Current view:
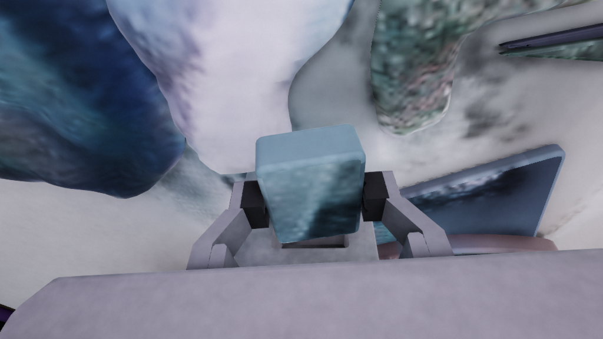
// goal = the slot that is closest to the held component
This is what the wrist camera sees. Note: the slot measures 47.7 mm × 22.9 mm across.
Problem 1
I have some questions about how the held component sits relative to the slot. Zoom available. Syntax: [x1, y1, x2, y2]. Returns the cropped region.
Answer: [200, 90, 380, 270]
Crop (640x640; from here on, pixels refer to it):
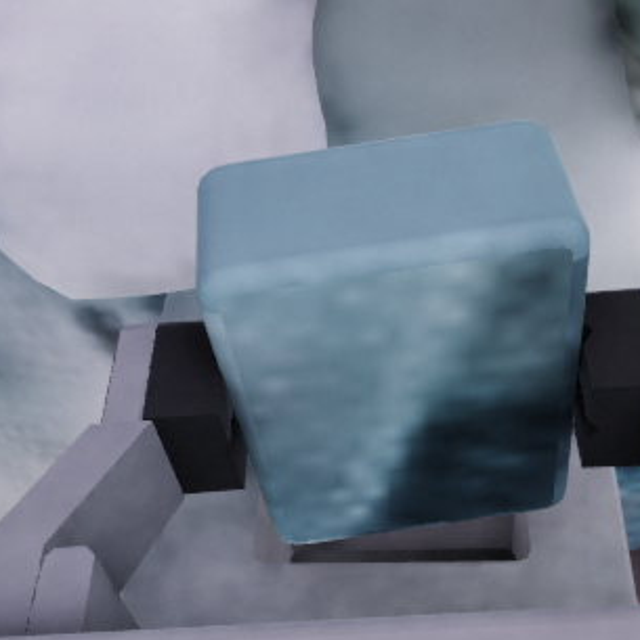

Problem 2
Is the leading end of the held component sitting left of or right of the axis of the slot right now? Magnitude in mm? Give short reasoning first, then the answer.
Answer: Leading end at (413, 474), slot at (390, 503)
Gap along the axis ≈ 15.3 mm
Pushed straight in, it lands at (418, 522)
Its miss has a component of 25.8 px right
Scale that way ≈ 5.7 px/mm
Offset = 25.8 / 5.7 = 4.5 mm
Final answer: 4.5 mm right

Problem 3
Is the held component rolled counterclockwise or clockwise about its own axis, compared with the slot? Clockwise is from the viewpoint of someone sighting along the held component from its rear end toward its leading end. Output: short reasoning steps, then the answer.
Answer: Across its leading end, its midline runs from (281, 493) to (546, 455)
Matched to the slot, that would run from (282, 478) to (549, 470)
So it's rolled about 8° counterclockwise
Final answer: counterclockwise

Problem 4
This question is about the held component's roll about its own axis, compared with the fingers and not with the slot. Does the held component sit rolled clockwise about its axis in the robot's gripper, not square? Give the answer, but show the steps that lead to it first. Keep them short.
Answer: Across its leading end, its midline runs from (281, 493) to (546, 455)
Square in the fingers, that would run from (281, 483) to (548, 464)
So it's rolled about 5° counterclockwise
Final answer: no

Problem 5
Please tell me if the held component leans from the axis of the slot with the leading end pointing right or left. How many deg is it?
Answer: 1° right

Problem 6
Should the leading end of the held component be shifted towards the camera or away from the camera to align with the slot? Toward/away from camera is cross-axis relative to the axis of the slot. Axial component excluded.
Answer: away

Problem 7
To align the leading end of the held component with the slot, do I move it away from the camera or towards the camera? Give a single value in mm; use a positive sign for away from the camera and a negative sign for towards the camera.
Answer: +4.4

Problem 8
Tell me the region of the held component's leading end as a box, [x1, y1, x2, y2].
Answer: [279, 403, 561, 551]

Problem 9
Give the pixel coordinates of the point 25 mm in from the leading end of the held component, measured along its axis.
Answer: (401, 383)

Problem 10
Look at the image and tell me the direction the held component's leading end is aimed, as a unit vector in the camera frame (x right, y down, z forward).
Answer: [0.11, 0.67, 0.73]

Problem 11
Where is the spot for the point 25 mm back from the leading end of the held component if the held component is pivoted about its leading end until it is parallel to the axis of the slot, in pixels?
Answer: (405, 379)

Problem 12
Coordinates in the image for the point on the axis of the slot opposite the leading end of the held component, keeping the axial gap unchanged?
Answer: (384, 454)

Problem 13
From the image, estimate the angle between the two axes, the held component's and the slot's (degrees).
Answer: 2
